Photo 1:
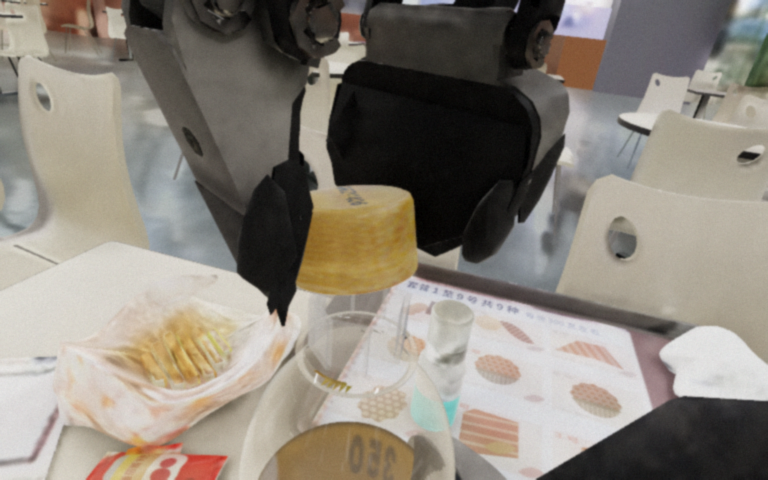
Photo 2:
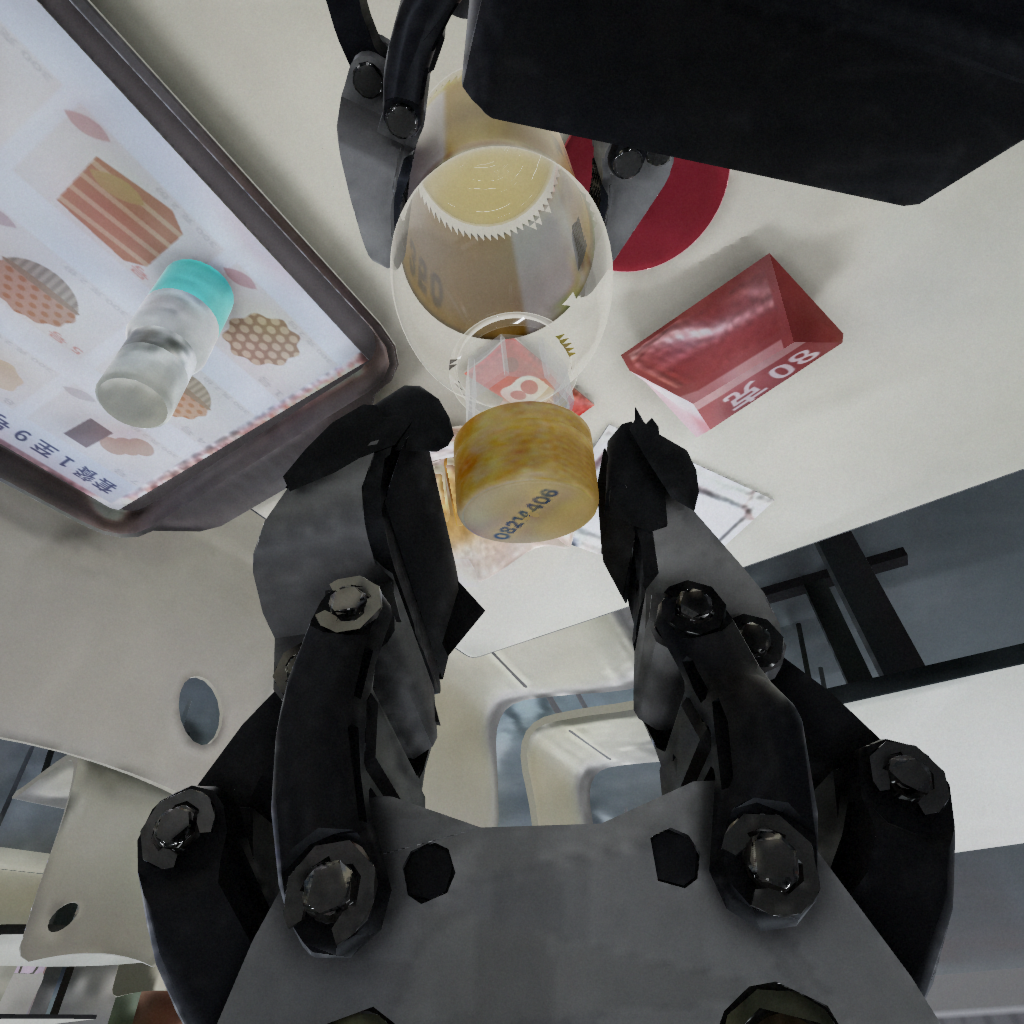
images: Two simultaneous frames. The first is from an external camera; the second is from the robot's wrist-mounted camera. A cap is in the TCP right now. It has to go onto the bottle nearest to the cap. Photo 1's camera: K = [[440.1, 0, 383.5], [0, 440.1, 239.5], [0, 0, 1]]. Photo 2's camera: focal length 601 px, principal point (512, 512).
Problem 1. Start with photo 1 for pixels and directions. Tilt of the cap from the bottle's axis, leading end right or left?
Right

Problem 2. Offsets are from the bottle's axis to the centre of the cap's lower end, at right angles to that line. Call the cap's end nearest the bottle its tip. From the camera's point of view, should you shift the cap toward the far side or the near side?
The near side

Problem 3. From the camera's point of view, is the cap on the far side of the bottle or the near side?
The far side

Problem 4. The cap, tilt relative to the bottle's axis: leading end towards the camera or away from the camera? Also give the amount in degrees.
10.2 degrees towards

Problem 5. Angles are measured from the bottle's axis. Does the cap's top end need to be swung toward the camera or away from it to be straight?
The top end needs to be swung toward the camera.
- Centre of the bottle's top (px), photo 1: (361, 297)
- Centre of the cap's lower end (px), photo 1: (354, 269)
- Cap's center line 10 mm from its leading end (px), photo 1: (350, 227)
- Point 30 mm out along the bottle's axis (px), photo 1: (371, 173)
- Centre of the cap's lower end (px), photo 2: (522, 444)
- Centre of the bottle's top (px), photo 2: (520, 414)
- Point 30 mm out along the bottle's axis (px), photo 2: (532, 519)
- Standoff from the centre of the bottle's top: 6 mm
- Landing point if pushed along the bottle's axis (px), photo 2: (520, 426)
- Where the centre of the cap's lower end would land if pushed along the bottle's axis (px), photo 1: (352, 290)
